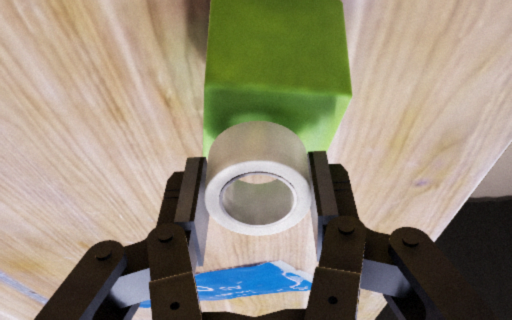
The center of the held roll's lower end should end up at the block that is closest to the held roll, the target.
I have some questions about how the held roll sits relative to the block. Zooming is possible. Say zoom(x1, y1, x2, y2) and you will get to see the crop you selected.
zoom(100, 20, 400, 320)
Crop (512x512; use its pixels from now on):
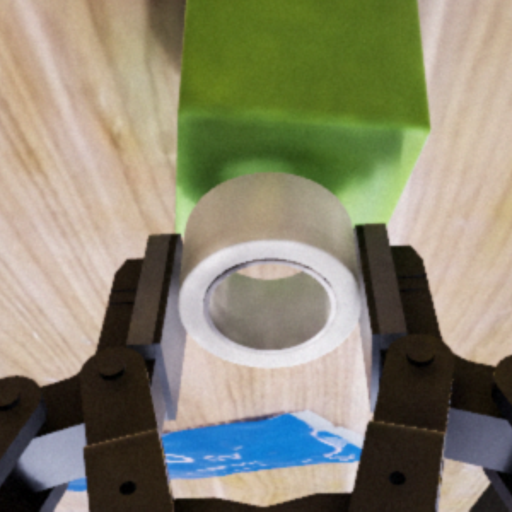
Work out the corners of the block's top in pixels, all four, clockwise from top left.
[177, 112], [434, 131], [378, 250], [174, 238]
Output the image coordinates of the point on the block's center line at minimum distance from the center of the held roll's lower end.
[290, 233]
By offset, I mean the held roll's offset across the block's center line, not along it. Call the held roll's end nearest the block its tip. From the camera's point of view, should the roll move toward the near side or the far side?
Toward the near side.
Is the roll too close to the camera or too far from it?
Too far
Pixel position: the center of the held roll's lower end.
[269, 238]
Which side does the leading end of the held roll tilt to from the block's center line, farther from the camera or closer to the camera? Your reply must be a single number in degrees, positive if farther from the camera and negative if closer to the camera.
20
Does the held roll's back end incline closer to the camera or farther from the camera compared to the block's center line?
closer
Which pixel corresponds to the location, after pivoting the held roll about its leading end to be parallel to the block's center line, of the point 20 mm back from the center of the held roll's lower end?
[268, 316]
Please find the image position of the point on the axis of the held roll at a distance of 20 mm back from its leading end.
[269, 299]
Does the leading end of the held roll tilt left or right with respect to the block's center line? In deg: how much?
left, 1°
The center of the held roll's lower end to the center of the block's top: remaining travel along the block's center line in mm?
12 mm
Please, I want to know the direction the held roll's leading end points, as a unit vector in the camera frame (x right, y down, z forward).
[-0.01, -0.66, 0.75]
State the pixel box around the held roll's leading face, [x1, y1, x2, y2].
[184, 170, 353, 298]
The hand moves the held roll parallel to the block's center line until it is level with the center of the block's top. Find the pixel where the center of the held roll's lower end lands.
[269, 196]
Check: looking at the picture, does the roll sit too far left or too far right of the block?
Too far left
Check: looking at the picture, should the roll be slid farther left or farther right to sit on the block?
Farther right
